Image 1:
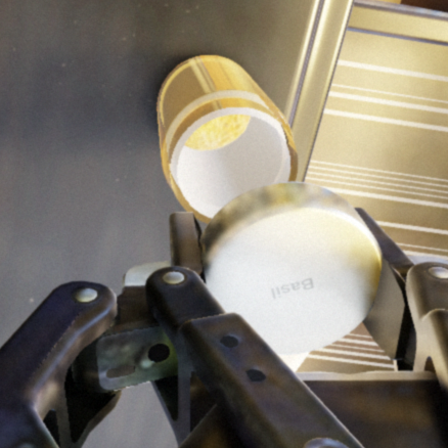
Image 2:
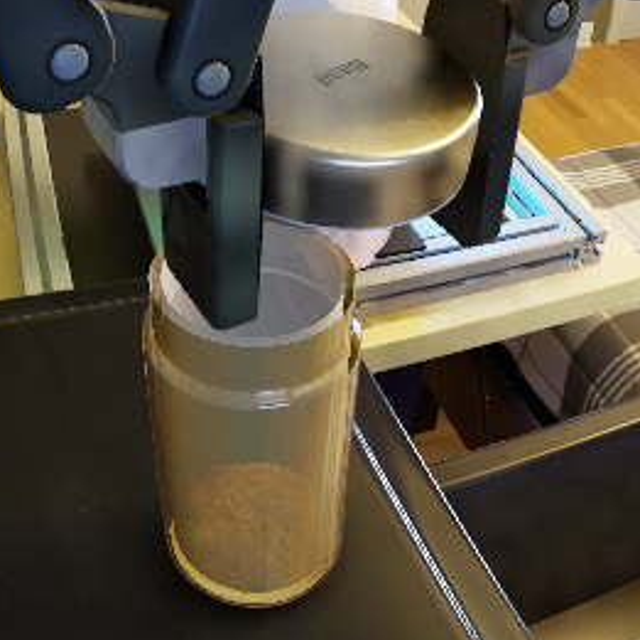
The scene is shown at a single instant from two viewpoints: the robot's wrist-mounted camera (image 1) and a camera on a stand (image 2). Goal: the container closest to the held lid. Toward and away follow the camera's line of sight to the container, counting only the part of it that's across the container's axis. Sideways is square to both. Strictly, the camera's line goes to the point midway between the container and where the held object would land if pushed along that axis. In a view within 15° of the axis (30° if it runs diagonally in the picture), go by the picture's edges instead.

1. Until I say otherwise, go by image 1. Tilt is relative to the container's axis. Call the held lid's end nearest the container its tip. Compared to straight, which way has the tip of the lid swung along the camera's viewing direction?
Toward the camera

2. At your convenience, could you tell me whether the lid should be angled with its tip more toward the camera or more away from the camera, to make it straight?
Away

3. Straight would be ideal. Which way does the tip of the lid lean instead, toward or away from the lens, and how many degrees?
Toward the lens, 4°

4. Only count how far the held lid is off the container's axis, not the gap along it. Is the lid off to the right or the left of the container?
It's off to the right.

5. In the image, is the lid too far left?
No

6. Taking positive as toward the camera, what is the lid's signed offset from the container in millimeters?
-14 mm
